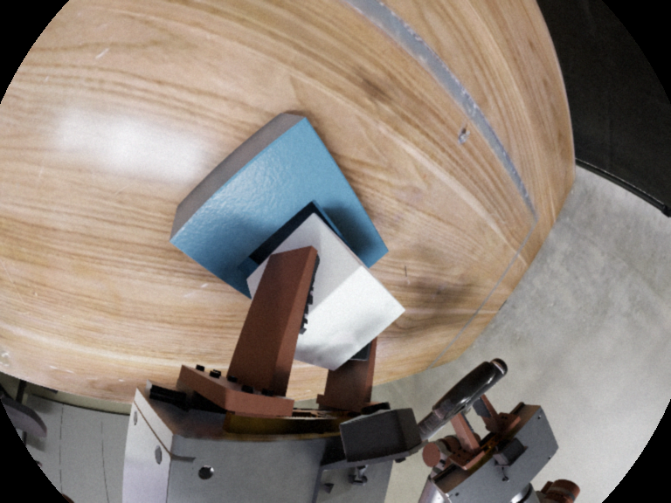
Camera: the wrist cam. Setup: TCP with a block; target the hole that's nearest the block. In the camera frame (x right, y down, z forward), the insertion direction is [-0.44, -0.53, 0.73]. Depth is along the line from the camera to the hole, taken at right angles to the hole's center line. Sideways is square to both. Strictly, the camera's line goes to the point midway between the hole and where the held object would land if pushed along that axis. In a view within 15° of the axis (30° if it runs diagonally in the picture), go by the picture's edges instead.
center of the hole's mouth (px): [302, 261]
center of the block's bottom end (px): [306, 268]
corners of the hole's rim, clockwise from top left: [236, 267], [314, 198], [357, 255], [293, 308]
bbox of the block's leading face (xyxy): [245, 211, 359, 311]
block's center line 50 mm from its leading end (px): [344, 328]
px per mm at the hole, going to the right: 1.7
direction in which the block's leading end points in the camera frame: [-0.43, -0.52, 0.74]
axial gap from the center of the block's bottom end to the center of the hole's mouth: 3.3 mm
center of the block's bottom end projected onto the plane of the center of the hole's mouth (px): [305, 265]
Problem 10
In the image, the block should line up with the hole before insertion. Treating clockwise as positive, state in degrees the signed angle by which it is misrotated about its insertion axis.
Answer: -5°
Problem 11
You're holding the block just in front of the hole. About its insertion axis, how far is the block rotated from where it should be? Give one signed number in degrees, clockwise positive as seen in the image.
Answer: -5°
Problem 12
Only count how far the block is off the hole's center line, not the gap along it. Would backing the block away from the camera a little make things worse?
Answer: Yes
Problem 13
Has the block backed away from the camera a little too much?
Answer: Yes
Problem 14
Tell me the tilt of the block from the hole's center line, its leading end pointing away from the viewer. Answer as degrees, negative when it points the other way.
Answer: +1
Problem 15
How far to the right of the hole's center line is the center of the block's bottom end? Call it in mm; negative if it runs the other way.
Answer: +0.1
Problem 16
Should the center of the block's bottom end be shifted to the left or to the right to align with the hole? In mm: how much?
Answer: left, 0.1 mm
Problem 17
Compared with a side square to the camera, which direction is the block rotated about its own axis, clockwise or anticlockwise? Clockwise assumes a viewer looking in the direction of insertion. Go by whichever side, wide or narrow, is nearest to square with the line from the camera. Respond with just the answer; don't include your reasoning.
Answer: anticlockwise
